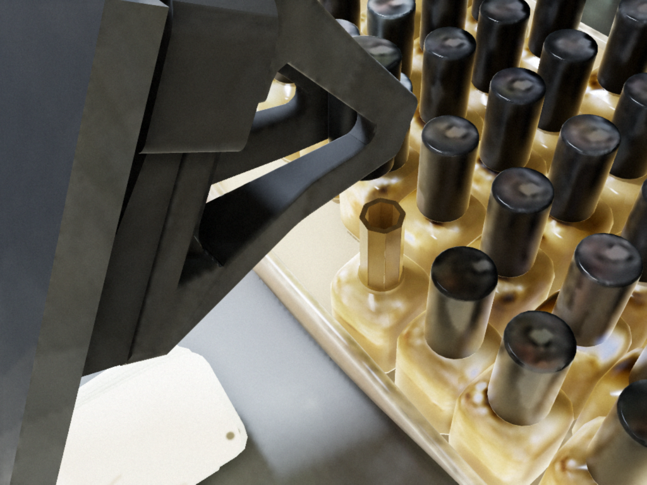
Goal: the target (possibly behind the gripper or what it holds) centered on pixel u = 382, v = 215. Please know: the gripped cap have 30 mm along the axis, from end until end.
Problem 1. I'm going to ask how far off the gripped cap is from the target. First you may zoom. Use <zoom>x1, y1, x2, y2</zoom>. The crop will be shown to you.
<zoom>290, 110, 460, 280</zoom>
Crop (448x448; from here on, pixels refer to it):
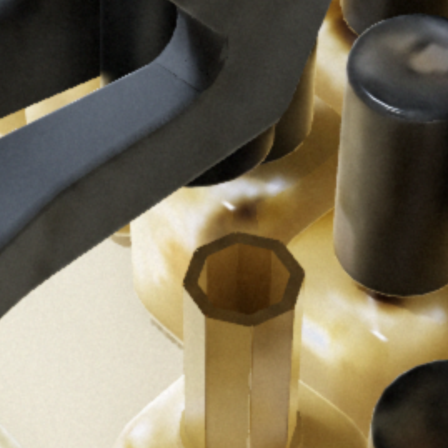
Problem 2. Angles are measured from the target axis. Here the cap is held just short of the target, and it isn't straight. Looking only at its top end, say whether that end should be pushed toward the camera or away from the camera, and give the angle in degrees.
Toward the camera, 9°
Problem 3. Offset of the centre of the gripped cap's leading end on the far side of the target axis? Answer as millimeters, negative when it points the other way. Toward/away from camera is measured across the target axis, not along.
3.3
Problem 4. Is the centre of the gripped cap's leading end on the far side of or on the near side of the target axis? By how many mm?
far side, 3.3 mm
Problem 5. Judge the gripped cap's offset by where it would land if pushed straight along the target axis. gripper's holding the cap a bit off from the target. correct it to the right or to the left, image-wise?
to the right
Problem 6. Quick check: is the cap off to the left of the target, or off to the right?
It's off to the left.
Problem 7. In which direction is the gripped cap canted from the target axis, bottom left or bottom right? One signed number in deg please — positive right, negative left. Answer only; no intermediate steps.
-2
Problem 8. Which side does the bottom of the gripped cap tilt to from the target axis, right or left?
left
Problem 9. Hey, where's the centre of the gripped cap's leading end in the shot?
(187, 137)
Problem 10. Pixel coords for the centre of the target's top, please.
(243, 278)
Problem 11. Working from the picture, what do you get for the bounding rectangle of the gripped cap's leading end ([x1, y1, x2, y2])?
[100, 86, 274, 193]
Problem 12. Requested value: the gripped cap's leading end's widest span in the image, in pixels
174 px
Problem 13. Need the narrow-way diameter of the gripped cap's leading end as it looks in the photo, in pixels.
107 px
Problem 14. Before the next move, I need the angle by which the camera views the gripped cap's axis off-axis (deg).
52 degrees
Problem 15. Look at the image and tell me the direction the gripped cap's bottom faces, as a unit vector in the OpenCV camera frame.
[0.00, 0.72, 0.70]
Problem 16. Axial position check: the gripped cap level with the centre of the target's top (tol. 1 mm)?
no
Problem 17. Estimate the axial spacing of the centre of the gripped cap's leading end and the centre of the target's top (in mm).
16.3 mm
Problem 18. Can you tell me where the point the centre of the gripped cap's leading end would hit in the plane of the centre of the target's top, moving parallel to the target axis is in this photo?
(188, 252)
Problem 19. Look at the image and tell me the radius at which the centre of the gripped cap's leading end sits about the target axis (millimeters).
6.3 mm
